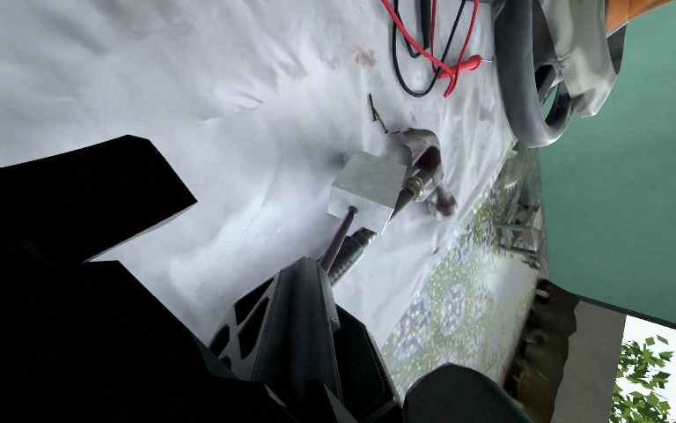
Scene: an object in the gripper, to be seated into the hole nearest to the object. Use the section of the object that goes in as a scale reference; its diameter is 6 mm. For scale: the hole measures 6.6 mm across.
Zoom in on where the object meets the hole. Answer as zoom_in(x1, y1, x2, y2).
zoom_in(290, 160, 390, 260)
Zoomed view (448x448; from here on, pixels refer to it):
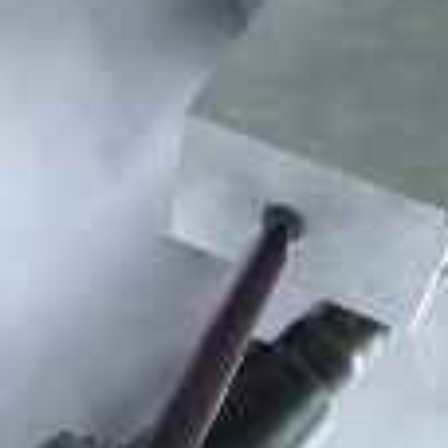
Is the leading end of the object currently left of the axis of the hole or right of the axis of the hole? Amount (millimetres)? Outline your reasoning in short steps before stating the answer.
Leading end at x=279, y=228, hole at x=282, y=222
Gap along the axis ≈ 1.1 mm
Pushed straight in, it lands at x=281, y=223
Its miss has a component of 0.4 px left
Scale that way ≈ 7.35 px/mm
Offset = 0.4 / 7.35 = 0.1 mm
Answer: 0.1 mm left
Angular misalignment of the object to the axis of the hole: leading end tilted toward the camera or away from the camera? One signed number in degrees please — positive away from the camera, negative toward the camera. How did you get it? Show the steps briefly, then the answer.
If it were straight, the object would be seen about 47° from end-on
It's seen about 50° from end-on
Its tail end leans 50 - 47 = 3° away from the camera, so its leading end points toward the camera
Answer: -3
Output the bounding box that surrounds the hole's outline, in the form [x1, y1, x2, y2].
[260, 204, 305, 241]
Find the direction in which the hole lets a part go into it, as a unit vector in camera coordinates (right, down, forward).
[0.38, -0.65, 0.66]
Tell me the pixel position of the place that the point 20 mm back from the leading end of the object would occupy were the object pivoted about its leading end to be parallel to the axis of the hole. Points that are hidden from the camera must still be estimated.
x=223, y=336
